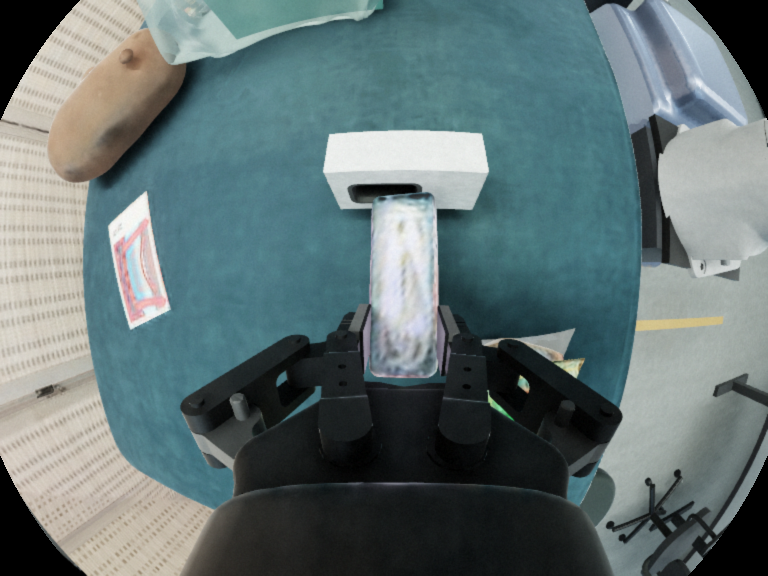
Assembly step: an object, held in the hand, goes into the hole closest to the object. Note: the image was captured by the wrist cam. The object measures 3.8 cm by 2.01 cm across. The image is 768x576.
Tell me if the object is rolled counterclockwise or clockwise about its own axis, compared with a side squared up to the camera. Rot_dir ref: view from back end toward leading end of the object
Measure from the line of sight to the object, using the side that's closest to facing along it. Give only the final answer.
counterclockwise

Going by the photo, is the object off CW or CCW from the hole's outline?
It's off 11° CCW.

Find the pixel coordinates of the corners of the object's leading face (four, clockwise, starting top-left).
[373, 195], [430, 189], [434, 203], [380, 208]

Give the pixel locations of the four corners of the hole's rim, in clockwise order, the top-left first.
[350, 185], [417, 184], [416, 202], [356, 202]

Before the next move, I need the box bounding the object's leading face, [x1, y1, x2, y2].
[373, 189, 434, 208]

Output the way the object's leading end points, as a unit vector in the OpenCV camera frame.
[0.02, -0.98, 0.22]

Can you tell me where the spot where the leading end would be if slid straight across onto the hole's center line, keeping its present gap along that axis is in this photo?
[385, 195]

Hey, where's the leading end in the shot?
[404, 199]

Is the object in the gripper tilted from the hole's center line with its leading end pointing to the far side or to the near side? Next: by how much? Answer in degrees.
1 degree to the far side

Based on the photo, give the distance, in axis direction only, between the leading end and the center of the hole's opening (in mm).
1.3

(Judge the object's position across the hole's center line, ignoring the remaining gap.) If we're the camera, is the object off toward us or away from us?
away from us

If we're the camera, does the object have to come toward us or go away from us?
toward us

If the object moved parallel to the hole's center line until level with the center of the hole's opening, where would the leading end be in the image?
[404, 197]

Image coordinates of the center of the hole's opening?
[385, 193]

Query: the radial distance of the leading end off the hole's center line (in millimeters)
12.4
